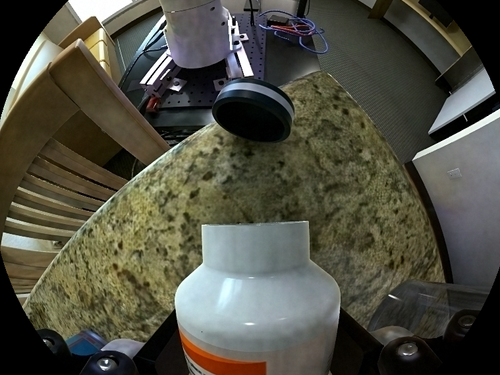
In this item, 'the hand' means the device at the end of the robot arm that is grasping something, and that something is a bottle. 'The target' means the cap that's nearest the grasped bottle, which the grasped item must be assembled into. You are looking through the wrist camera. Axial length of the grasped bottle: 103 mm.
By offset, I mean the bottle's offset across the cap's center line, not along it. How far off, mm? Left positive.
-13.0 mm

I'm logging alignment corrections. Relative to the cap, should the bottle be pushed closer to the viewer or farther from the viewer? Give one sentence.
It should be pushed farther from the viewer.

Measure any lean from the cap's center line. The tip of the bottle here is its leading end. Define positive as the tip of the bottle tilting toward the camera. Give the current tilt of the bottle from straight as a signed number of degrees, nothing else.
-2

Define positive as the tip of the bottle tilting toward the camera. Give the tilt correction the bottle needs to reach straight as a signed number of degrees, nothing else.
2

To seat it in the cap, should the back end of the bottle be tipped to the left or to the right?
left
